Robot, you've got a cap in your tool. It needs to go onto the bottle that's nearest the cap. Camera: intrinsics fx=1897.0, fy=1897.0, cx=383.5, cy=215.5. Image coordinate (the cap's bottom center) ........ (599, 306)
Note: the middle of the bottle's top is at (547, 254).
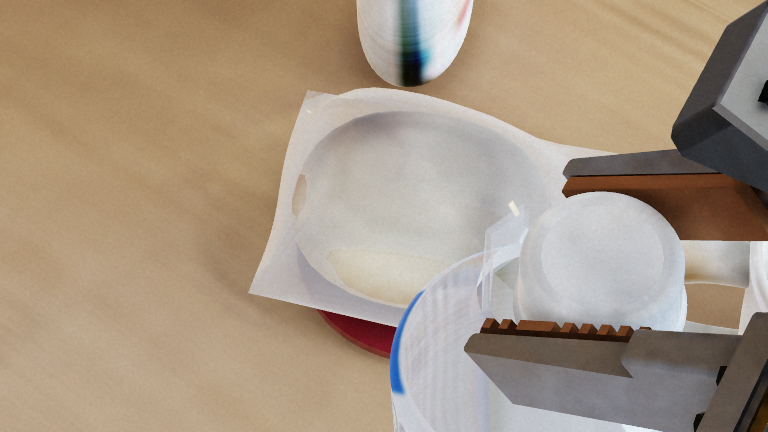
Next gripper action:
Tilt the cap's upper end 5 degrees farther from the camera, pivoting on its bottom. Move the cap 10 mm left and 13 mm farther from the camera. Then slide it straight on.
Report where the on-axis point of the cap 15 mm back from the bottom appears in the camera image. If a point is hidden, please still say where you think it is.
(601, 262)
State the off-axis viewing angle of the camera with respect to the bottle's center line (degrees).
36 degrees
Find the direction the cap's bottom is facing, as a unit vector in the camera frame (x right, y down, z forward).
[0.07, 0.53, 0.84]
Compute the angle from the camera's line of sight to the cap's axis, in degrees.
30 degrees
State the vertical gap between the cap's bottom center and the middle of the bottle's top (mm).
4 mm
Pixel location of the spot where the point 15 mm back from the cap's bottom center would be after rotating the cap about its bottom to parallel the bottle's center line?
(604, 256)
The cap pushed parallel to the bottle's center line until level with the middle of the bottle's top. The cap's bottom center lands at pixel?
(598, 319)
